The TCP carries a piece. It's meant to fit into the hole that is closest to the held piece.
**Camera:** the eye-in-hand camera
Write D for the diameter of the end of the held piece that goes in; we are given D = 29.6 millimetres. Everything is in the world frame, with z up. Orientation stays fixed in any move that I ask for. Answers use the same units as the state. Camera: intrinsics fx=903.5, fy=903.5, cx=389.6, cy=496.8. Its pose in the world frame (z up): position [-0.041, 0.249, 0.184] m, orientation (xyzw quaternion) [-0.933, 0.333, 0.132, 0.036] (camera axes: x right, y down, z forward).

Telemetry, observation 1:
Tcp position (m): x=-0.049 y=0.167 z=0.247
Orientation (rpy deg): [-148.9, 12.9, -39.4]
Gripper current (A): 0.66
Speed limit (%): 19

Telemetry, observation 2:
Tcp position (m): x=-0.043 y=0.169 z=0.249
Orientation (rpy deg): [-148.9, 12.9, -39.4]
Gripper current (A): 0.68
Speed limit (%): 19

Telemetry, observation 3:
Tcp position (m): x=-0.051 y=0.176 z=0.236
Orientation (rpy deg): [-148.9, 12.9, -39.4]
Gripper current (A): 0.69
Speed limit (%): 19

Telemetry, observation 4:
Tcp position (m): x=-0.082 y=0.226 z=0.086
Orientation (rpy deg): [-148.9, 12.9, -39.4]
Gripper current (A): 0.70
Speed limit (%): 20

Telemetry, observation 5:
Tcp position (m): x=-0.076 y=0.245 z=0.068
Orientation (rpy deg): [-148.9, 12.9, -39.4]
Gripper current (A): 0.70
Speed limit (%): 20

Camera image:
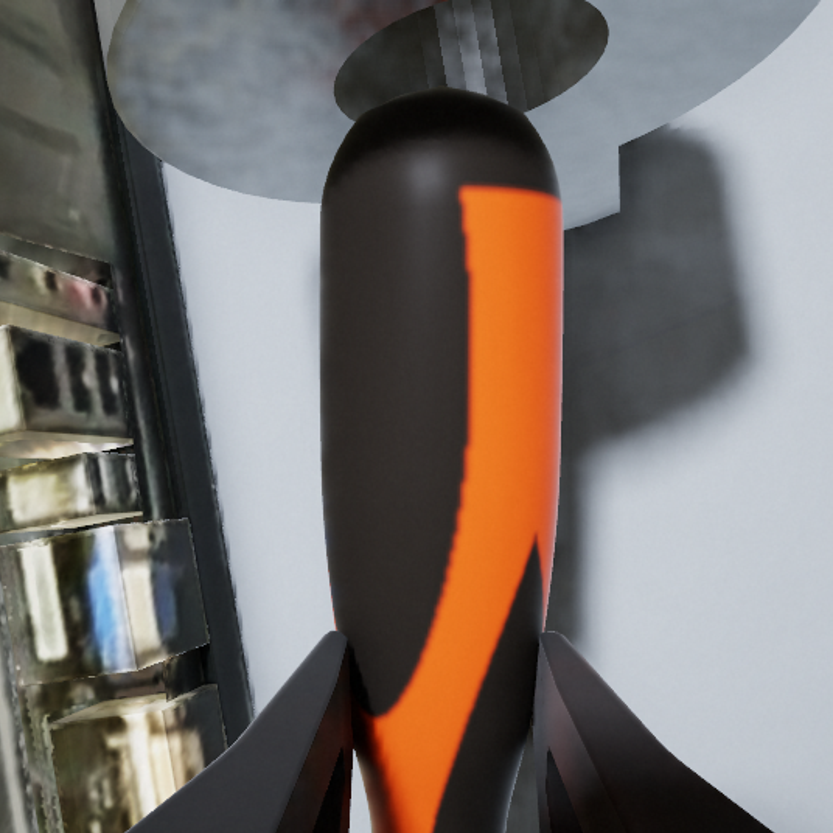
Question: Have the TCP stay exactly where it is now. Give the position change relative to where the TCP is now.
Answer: x=0.000 y=0.000 z=0.000

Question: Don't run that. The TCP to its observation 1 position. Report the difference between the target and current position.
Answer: x=0.027 y=-0.078 z=0.179

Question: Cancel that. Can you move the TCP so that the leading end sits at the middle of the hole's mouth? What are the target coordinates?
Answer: x=-0.072 y=0.244 z=0.067
